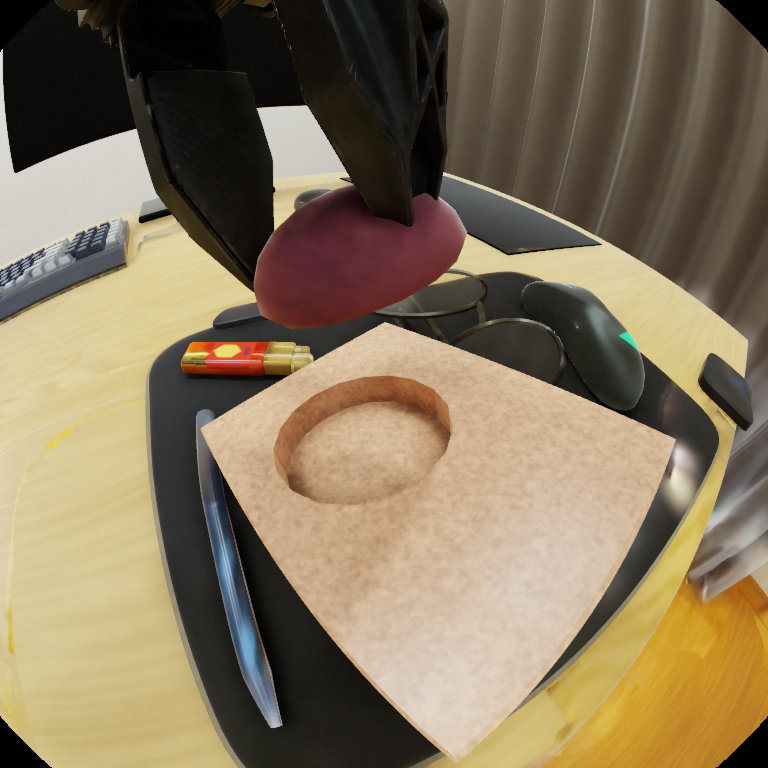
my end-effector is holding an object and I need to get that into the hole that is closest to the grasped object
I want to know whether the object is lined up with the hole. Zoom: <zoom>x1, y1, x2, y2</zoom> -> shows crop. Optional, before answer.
<zoom>160, 110, 610, 560</zoom>
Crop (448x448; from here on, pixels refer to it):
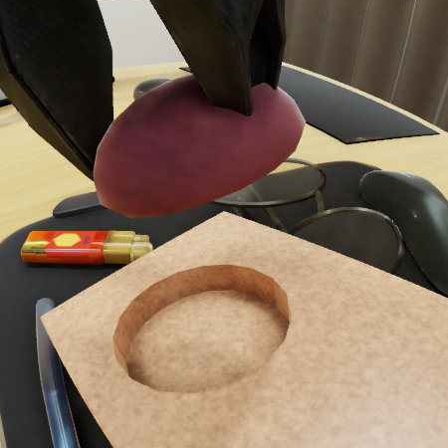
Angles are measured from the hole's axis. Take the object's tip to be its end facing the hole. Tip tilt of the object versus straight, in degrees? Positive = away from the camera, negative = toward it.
+2.4°
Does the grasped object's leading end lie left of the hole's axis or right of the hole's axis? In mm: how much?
right, 8.9 mm
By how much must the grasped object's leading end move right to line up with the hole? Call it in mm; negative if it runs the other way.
-8.9
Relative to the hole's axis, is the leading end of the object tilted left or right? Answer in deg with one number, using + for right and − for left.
9.1
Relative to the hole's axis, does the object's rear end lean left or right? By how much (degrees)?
left, 9.1 degrees
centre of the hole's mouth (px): (198,317)
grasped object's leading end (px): (201,160)
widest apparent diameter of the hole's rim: 182 px
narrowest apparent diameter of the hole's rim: 121 px
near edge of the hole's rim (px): (213,390)
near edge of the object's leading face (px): (222,201)
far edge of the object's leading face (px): (190,136)
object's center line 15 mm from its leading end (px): (171,85)
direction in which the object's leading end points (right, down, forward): [0.32, 0.73, 0.60]
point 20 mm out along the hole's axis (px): (177,248)
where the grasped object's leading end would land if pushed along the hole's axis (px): (235,312)
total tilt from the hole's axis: 9.4 degrees
